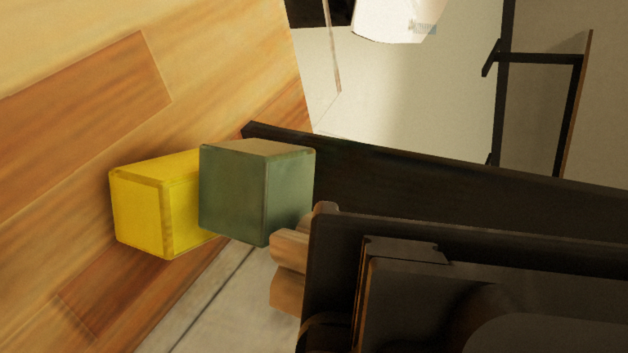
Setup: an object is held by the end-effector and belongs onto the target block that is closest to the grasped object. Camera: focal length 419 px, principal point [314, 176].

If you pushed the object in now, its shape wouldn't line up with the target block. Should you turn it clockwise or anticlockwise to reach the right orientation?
Turn it clockwise.

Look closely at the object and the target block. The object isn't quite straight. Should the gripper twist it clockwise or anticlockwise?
clockwise

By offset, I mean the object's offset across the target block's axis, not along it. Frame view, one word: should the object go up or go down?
up

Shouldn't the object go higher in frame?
Yes

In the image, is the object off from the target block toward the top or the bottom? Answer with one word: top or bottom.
bottom
